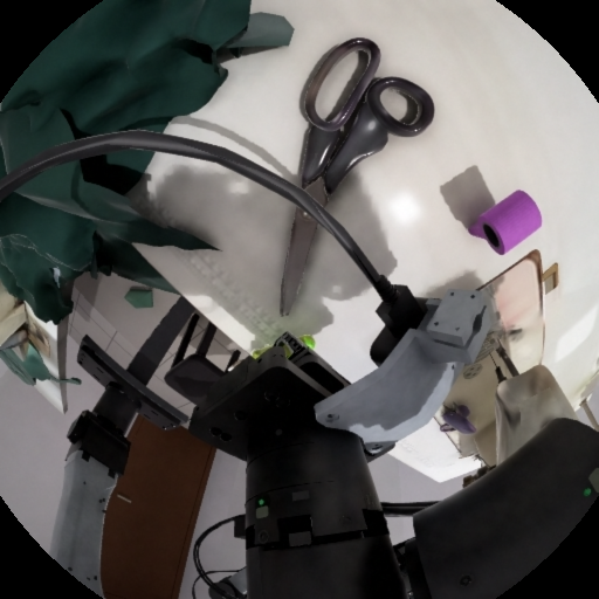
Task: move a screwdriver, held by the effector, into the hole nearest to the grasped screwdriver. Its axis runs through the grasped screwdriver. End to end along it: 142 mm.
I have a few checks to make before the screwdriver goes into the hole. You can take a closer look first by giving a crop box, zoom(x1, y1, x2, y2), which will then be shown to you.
zoom(260, 130, 560, 430)
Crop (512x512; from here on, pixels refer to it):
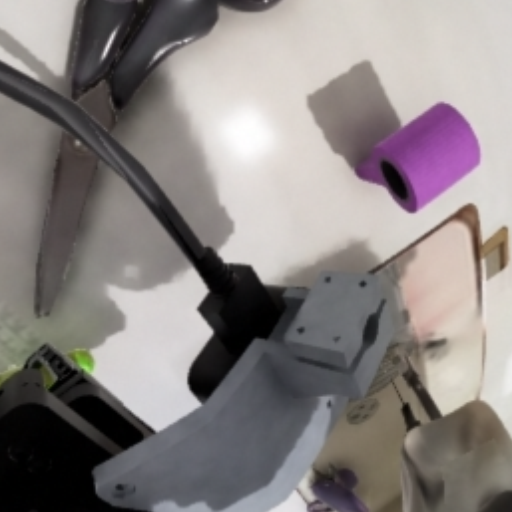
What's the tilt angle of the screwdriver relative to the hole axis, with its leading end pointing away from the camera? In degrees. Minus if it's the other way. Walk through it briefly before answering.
Leading end at (89, 360)
20 mm back along its center line: (58, 370)
If it were straight, that would be at (54, 379)
The difference has a component of 6.0 px farther from the camera
At about 1.17 px/mm, that's 6.0 / 1.17 = 5.1 mm
Its tail end leans asin(5.1 / 20) = 15° that way, so its leading end points closer to the camera
=> -15
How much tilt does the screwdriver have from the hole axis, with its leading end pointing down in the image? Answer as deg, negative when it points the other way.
9
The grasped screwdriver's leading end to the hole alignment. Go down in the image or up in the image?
Down
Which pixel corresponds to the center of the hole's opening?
(394, 180)
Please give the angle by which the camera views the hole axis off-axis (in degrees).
69
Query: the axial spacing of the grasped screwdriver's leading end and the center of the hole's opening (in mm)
141.4
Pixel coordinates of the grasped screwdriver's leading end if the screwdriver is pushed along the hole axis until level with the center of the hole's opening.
(387, 176)
